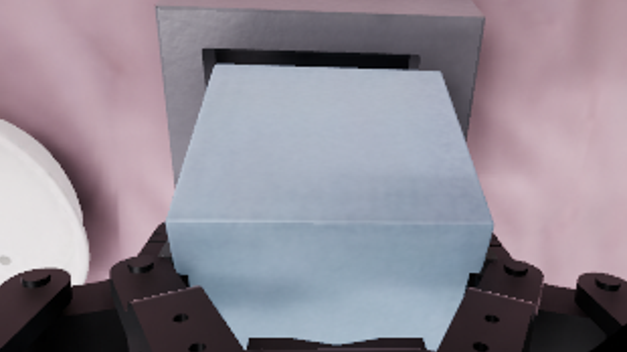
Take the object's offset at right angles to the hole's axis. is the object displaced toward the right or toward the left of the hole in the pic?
toward the right
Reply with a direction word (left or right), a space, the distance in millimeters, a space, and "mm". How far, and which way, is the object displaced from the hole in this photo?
right 5 mm
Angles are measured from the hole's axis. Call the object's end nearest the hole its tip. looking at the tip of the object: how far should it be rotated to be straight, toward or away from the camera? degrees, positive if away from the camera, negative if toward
+7°
